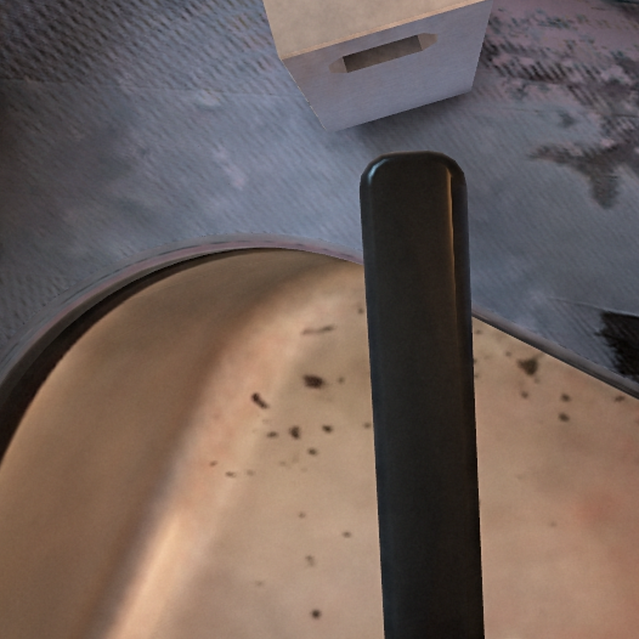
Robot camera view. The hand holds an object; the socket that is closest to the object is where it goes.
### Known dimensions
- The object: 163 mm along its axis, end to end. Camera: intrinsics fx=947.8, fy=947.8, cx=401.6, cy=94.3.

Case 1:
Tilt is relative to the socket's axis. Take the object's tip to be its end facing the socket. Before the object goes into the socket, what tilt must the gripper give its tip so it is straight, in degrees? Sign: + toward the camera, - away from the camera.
+4°
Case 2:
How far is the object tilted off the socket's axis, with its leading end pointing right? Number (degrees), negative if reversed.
14
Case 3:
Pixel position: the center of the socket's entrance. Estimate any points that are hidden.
[383, 53]
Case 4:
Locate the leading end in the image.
[410, 153]
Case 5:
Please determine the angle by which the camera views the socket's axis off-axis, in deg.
76
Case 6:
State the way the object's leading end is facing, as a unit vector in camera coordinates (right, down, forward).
[-0.04, -0.97, 0.26]
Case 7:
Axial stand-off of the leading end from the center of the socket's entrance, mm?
18 mm
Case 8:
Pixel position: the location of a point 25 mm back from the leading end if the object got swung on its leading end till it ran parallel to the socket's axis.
[454, 299]
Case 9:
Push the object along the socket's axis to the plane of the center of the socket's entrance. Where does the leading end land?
[380, 55]
